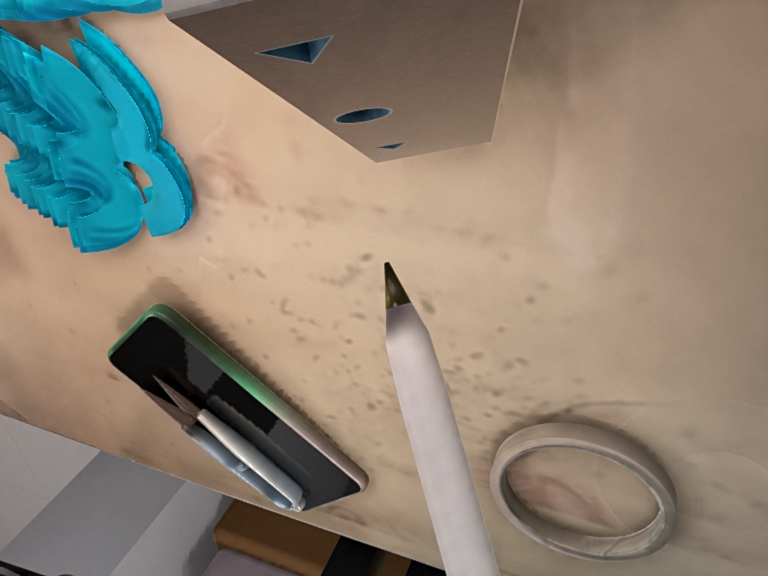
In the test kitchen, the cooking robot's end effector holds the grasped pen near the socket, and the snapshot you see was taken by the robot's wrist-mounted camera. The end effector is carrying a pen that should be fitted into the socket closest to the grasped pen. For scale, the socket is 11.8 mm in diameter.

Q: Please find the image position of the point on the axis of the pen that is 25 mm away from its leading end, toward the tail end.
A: (417, 374)

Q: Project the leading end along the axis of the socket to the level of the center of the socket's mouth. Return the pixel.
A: (362, 117)

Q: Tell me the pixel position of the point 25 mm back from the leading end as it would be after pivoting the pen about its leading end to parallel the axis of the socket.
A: (404, 374)

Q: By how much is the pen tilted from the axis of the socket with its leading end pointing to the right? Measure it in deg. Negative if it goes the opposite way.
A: -6

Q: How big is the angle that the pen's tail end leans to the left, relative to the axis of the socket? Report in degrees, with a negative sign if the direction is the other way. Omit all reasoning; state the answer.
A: -6

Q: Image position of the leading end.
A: (386, 262)

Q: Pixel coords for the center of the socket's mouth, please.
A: (362, 115)

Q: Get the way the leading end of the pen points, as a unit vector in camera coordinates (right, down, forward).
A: [-0.27, -0.96, 0.08]

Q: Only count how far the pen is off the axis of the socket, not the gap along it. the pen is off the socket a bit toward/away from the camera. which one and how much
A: away, 1.6 mm

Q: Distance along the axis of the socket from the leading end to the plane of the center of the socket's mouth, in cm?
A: 3.12 cm

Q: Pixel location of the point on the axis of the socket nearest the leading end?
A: (386, 262)

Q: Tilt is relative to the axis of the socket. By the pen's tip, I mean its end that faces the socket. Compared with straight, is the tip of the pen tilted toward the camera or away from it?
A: The tip is tilted 9° away from the camera.

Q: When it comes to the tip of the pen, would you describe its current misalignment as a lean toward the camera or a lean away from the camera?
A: Away
